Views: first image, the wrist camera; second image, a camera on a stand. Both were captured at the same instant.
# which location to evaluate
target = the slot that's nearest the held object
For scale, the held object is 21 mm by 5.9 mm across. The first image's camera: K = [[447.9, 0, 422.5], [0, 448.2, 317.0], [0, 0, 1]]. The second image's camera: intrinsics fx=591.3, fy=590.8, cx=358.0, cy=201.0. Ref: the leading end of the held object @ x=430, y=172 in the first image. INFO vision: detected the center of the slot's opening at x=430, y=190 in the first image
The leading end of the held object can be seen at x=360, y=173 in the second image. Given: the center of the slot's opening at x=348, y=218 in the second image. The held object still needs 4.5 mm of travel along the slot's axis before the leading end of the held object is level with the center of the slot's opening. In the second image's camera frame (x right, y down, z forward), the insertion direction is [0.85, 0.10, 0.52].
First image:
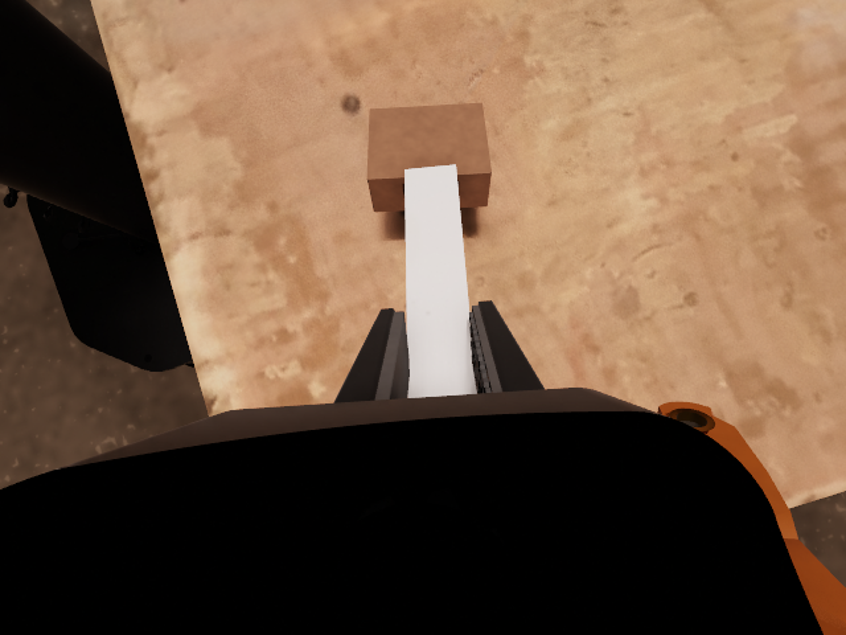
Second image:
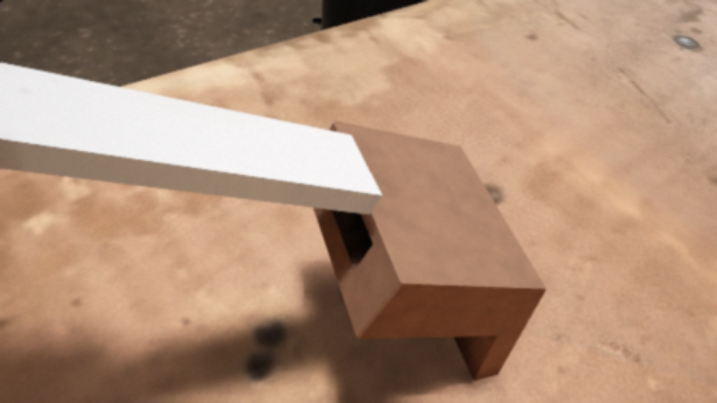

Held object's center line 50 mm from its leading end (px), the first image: x=436, y=273
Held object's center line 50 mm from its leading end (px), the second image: x=132, y=135
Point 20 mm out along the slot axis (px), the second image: x=273, y=210
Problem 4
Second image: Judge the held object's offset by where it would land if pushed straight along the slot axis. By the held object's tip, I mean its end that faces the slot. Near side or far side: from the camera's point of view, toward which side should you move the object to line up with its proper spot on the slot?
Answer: Far side
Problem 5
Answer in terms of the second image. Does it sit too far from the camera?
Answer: No.
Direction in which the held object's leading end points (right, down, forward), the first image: [-0.03, -0.88, 0.48]
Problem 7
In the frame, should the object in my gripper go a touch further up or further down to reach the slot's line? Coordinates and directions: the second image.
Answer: down
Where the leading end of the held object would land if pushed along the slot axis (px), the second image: x=376, y=175
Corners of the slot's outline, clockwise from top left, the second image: x=342, y=168, x=373, y=244, x=354, y=270, x=326, y=195
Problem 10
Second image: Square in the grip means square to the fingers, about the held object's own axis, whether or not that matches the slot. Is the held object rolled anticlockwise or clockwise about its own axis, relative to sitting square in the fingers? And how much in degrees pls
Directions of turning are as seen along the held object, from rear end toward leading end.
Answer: Anticlockwise, 1 degree
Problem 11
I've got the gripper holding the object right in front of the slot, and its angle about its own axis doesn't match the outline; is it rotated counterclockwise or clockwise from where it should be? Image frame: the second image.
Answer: It's rotated 3° counterclockwise from where it should be.
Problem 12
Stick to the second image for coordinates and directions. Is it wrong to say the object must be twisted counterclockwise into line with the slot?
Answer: Yes
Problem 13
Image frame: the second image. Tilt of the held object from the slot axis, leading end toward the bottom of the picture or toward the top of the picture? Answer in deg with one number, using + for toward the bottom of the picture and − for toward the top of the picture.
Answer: +1
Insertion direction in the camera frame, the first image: [-0.03, -0.89, 0.46]
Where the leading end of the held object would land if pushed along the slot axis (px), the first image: x=430, y=164
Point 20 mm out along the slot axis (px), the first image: x=432, y=225
